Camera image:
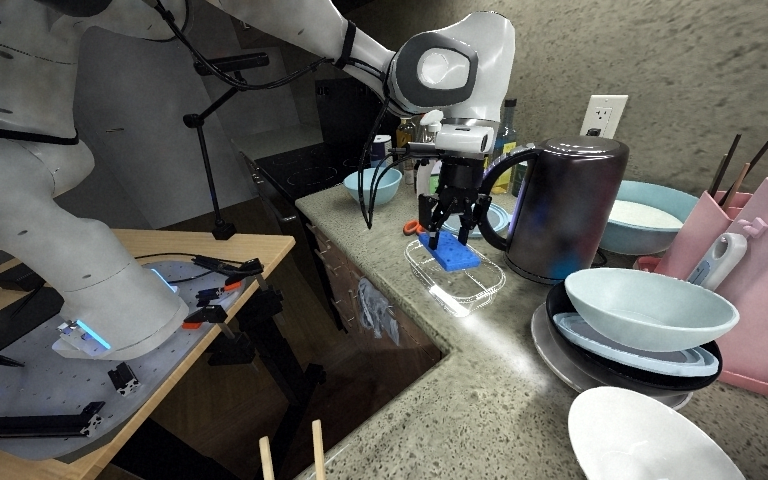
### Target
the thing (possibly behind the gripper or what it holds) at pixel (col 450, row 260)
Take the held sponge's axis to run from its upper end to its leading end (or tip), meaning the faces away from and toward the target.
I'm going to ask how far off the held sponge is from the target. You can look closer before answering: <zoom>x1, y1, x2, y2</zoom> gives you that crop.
<zoom>350, 180, 520, 350</zoom>
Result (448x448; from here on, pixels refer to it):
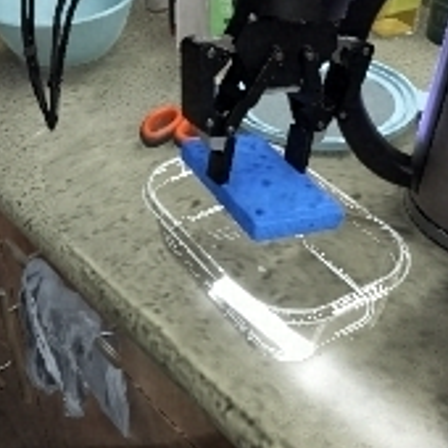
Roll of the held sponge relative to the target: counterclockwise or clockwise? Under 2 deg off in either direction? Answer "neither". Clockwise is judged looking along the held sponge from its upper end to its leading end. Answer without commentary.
clockwise
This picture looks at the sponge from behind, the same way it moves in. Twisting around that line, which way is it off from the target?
Clockwise.
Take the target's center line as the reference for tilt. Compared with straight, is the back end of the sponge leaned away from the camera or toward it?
Away from the camera
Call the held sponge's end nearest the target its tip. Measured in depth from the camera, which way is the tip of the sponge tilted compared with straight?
Toward the camera
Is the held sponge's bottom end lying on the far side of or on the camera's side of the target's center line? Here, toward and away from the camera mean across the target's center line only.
far side
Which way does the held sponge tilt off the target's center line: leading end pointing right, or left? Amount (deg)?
left, 10 deg
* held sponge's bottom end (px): x=254, y=190
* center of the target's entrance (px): x=264, y=212
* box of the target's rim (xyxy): [151, 142, 399, 309]
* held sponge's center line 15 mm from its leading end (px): x=258, y=173
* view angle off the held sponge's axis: 59 deg
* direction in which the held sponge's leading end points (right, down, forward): [-0.09, 0.86, 0.51]
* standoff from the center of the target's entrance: 9.8 mm
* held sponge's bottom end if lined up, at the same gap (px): x=264, y=201
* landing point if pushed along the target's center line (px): x=253, y=200
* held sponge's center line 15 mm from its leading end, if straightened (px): x=254, y=173
